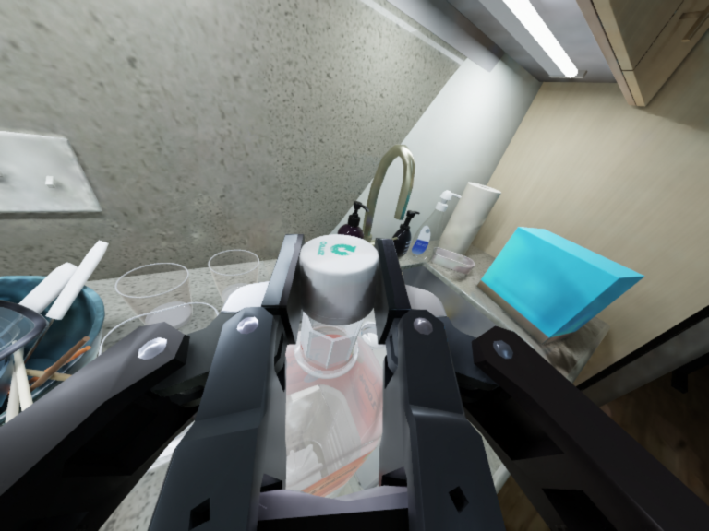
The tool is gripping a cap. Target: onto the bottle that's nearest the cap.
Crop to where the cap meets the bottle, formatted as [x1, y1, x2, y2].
[280, 230, 420, 370]
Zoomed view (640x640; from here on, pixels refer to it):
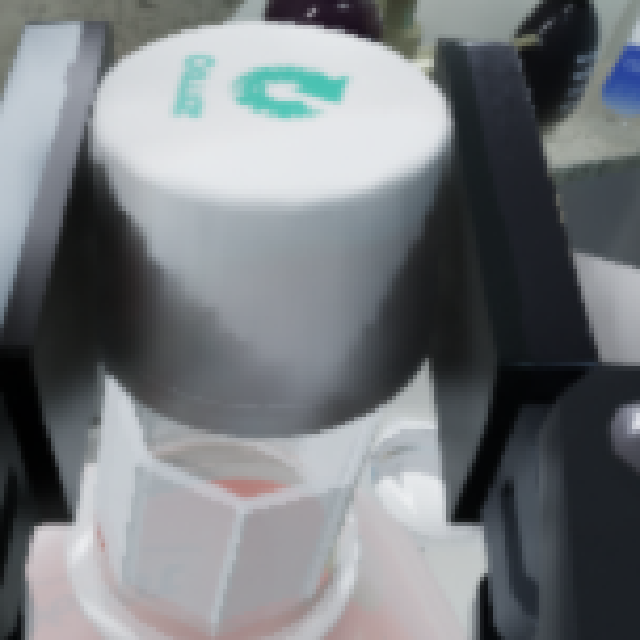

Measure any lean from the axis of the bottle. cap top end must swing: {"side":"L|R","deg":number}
{"side":"R","deg":8}

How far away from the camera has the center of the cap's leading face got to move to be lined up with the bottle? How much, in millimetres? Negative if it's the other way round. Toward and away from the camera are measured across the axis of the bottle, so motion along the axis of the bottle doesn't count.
-3

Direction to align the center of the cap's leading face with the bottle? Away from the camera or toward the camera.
toward

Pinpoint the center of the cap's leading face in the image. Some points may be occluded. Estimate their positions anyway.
[266, 306]

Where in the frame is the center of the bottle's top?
[250, 392]

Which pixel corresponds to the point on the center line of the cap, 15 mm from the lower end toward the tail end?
[272, 179]

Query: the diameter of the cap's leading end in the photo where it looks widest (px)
345

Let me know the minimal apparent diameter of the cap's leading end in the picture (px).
235

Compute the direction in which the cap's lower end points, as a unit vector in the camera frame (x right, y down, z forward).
[-0.08, 0.83, 0.56]

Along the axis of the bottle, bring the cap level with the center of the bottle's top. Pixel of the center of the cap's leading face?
[252, 367]
